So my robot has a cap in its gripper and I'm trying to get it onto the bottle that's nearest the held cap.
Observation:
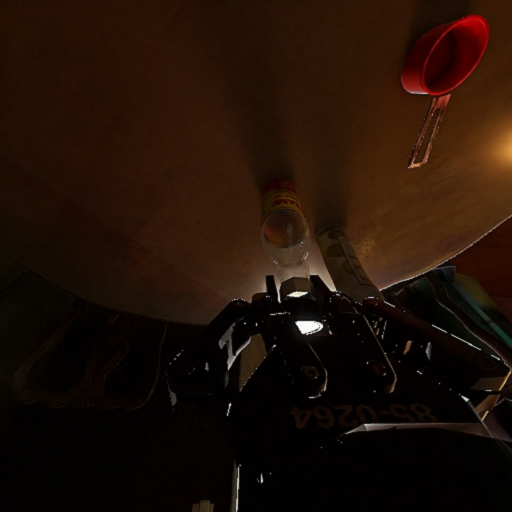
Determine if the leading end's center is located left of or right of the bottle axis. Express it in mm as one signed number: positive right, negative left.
-4
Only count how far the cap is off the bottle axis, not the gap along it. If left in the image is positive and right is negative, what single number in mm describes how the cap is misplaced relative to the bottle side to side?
+4 mm
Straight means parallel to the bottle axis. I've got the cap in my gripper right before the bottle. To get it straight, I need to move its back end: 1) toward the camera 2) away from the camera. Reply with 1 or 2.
1
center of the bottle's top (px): (298, 301)
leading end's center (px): (295, 307)
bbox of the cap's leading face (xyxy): [273, 297, 317, 315]
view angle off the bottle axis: 57.0 deg
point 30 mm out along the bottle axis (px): (305, 338)
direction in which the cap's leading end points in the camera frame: [-0.03, -0.78, 0.63]
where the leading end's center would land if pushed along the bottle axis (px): (294, 302)
